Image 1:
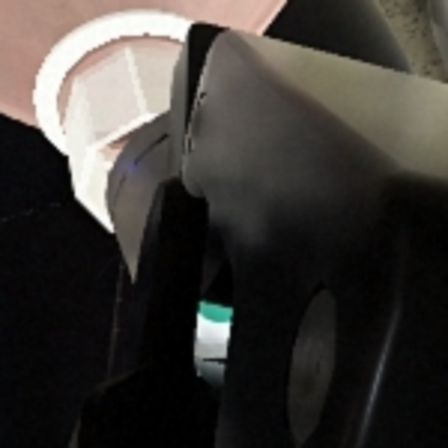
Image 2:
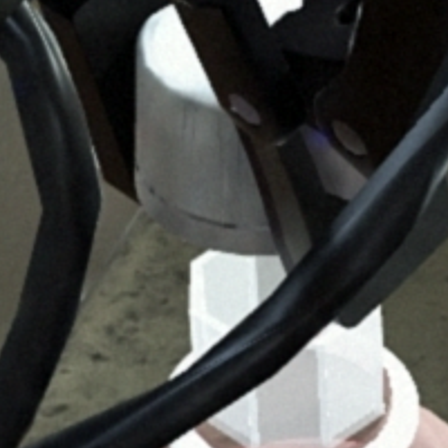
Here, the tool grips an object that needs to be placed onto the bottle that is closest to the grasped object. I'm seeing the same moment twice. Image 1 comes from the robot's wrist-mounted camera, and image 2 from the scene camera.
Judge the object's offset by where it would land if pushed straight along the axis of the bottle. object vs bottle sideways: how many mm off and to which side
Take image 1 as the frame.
7.8 mm, right
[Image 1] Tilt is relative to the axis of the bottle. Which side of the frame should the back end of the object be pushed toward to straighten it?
Left
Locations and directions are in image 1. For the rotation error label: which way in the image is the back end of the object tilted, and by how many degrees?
Right, 5°
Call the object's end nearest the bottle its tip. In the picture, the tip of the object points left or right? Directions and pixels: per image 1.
left
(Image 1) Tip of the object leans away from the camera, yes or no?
No
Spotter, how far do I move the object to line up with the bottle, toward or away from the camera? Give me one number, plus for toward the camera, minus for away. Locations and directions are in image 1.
-5.3 mm
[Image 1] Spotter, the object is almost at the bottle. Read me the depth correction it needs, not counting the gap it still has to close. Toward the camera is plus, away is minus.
-5.3 mm
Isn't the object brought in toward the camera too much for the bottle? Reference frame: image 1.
Yes
